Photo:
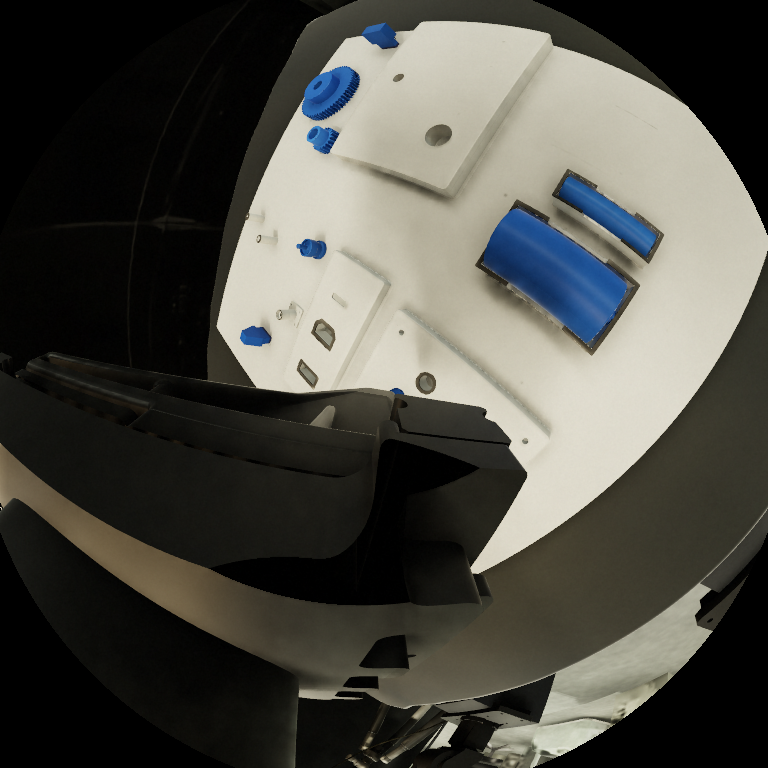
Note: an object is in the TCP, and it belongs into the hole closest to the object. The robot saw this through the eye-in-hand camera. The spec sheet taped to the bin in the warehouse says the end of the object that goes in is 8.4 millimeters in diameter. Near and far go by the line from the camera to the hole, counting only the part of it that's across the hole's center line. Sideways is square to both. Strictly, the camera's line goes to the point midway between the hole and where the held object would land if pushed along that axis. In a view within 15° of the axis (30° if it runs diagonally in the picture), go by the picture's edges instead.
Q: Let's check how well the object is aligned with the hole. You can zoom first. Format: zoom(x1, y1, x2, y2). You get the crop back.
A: zoom(360, 320, 460, 420)
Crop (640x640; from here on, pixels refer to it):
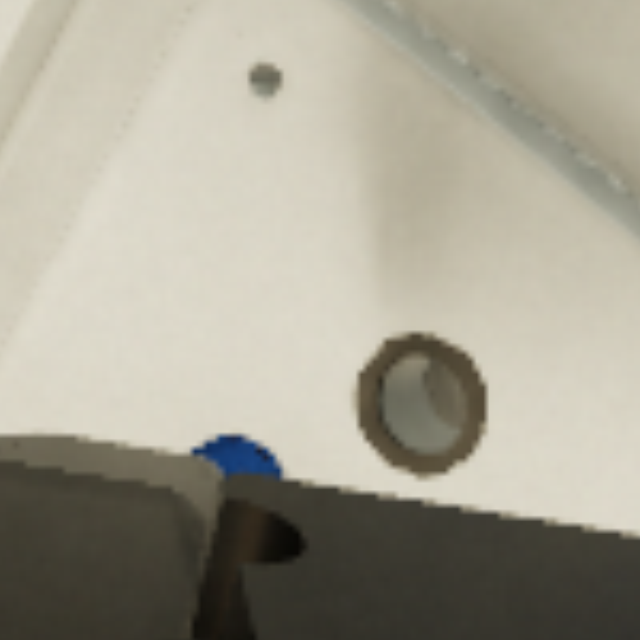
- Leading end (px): (237, 485)
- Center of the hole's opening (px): (420, 405)
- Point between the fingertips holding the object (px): (96, 568)
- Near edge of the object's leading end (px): (282, 465)
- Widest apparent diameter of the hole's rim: 101 px
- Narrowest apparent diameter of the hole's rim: 88 px
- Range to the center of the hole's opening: 15.9 cm
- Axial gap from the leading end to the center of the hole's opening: 26 mm
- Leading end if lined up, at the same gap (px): (265, 470)
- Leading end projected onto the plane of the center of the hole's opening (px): (394, 419)
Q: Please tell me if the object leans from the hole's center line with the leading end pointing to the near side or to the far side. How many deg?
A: Hard to tell from this view: probably between 13° to the near side and 20° to the far side. I'd look again from closer, or from another side.
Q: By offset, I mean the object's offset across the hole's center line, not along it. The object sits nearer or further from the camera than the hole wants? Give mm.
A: Further, 3 mm.
